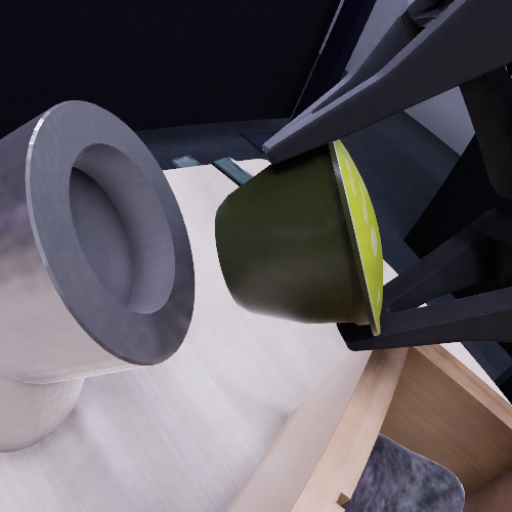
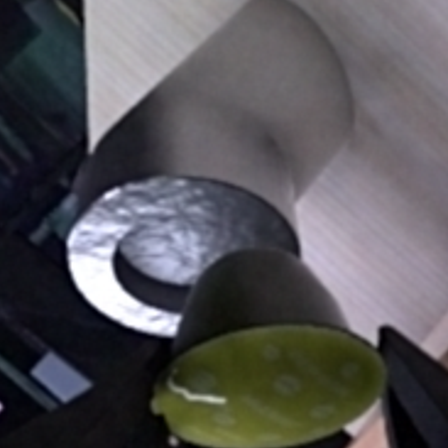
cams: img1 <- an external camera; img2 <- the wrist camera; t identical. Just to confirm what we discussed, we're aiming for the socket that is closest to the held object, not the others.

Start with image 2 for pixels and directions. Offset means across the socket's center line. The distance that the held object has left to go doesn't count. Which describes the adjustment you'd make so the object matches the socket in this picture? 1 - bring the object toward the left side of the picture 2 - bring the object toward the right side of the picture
1

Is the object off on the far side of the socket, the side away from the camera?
No

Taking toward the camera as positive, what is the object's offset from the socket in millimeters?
14 mm

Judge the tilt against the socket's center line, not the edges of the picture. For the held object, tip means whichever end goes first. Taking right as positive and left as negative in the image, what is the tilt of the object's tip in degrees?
-4°
